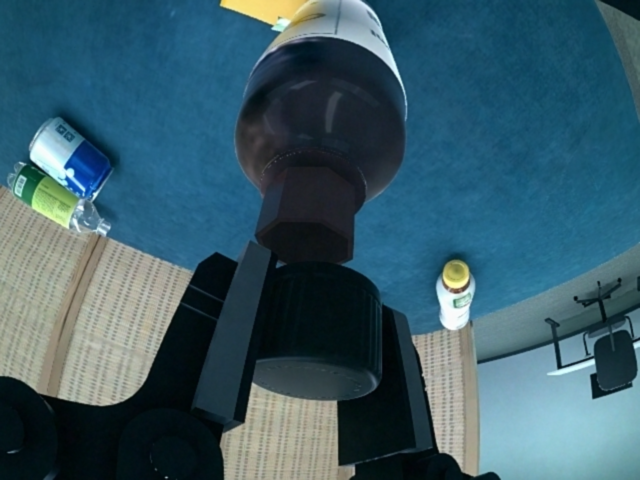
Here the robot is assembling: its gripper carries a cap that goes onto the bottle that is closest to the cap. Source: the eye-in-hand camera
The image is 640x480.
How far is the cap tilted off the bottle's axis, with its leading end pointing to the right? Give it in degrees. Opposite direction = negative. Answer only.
+2

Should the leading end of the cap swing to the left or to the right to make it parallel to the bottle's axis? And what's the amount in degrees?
2° left

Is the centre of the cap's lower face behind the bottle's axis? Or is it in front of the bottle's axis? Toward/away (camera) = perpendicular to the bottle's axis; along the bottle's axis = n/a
Behind

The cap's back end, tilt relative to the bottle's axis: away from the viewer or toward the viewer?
Toward

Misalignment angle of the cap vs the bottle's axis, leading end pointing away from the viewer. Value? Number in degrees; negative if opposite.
+12
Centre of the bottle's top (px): (305, 248)
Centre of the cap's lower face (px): (318, 304)
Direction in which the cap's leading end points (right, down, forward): [0.10, -0.70, 0.71]

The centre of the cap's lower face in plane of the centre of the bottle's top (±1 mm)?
No
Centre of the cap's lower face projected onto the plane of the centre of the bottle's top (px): (322, 258)
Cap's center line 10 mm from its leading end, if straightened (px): (313, 345)
